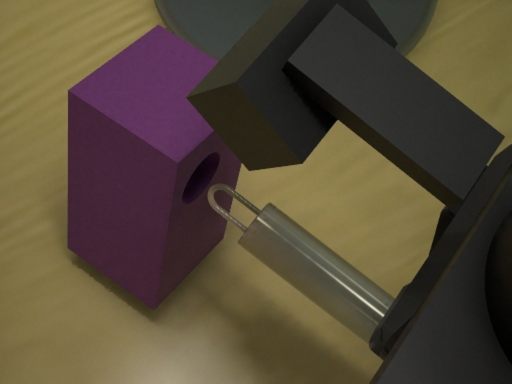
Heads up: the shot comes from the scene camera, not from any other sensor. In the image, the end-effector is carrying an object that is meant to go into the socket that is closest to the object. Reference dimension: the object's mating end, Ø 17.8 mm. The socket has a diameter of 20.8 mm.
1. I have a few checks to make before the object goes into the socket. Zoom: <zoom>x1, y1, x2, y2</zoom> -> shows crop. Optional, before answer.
<zoom>130, 130, 370, 370</zoom>
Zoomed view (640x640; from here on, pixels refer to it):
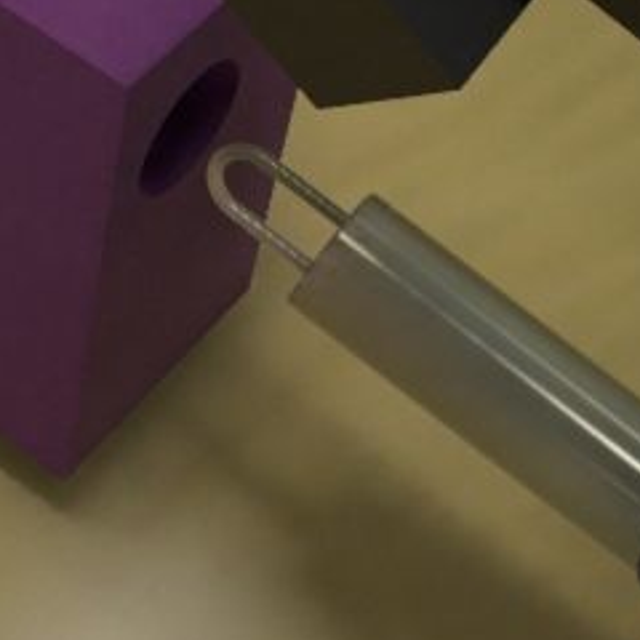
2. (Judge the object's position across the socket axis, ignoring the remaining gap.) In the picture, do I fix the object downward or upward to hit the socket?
Fix it upward in the picture.
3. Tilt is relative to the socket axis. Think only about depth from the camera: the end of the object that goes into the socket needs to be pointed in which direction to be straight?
Away from the camera
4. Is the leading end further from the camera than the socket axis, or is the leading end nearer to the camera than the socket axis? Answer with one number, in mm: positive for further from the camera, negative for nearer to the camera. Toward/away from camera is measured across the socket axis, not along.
-0.8
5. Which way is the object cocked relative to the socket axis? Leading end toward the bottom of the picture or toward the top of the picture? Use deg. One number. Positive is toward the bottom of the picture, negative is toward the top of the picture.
-4
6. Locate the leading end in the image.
(212, 156)
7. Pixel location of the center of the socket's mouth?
(190, 129)
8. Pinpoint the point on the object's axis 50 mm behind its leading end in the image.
(530, 400)
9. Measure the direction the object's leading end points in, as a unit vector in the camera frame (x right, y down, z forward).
[-0.79, -0.61, 0.07]
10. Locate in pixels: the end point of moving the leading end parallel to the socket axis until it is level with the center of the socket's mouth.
(182, 137)
